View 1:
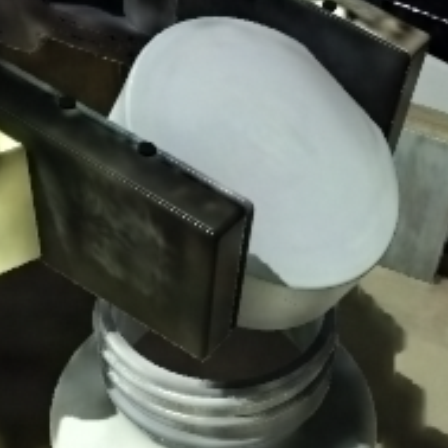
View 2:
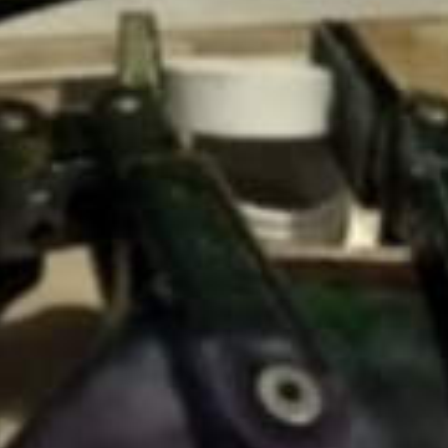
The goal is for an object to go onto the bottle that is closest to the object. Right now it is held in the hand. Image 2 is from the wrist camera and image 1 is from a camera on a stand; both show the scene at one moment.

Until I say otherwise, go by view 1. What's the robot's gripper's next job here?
Tilt the object's tail end 23° to the left and 16° away from the viewer, pivoting on its leading end. Shift the object 1.9 mm to the left and 8.5 mm toward the viewer. Then push it straight on.
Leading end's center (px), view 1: (237, 199)
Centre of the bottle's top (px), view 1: (220, 300)
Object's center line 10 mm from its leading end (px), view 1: (269, 156)
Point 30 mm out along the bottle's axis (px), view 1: (225, 107)
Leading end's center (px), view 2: (236, 121)
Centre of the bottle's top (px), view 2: (268, 157)
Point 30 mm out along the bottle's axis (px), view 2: (280, 35)
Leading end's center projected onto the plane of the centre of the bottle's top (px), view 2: (233, 166)
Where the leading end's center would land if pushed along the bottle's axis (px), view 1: (234, 261)
